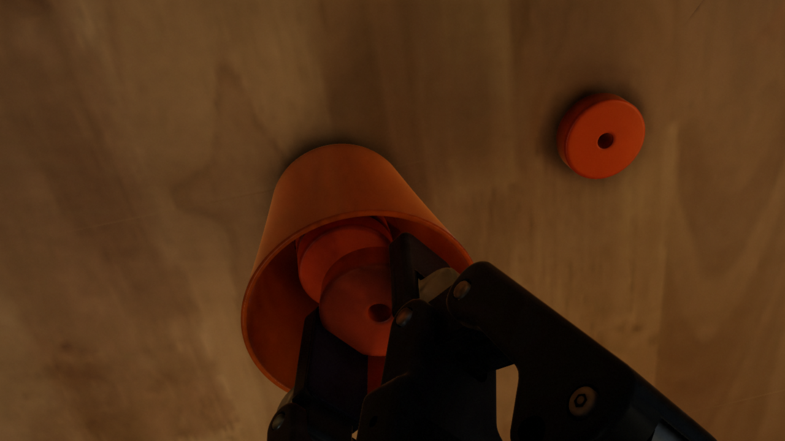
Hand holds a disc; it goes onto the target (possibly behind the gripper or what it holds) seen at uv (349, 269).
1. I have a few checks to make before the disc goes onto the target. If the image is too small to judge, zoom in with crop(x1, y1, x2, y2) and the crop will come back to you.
crop(210, 110, 470, 370)
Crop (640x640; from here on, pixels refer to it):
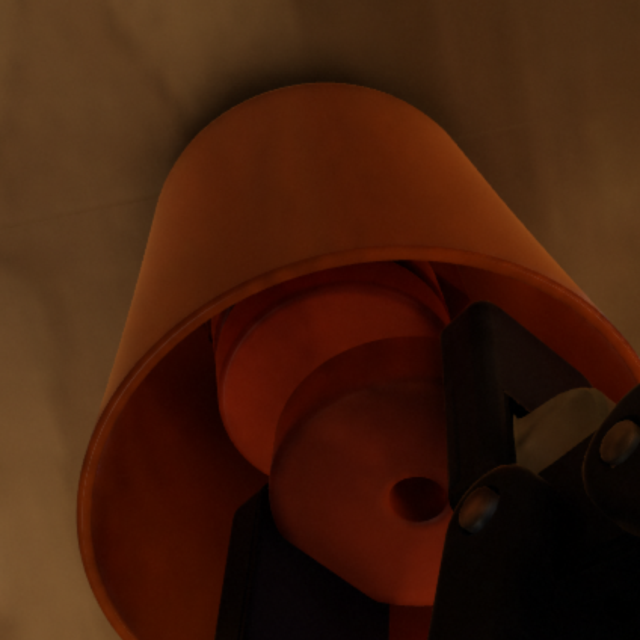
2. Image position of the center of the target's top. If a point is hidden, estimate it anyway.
(343, 393)
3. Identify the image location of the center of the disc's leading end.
(417, 450)
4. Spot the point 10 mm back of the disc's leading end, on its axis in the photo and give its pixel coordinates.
(417, 500)
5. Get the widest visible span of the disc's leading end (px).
285
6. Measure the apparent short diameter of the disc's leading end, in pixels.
223
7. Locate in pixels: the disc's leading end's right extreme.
(559, 430)
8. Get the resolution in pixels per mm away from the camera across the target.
5.6
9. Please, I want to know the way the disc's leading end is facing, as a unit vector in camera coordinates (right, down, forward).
[-0.01, -0.52, 0.85]
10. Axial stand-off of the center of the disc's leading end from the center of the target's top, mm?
29.6 mm
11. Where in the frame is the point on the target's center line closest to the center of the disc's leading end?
(369, 515)
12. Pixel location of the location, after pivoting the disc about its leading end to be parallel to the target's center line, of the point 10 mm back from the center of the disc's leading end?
(429, 496)
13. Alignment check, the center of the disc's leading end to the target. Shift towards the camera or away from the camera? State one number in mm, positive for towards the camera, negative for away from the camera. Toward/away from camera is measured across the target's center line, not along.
-8.5
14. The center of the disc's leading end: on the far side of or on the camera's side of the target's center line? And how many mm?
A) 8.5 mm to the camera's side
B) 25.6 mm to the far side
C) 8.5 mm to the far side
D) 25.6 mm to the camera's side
A
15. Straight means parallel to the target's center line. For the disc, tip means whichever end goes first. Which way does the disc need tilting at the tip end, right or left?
Left
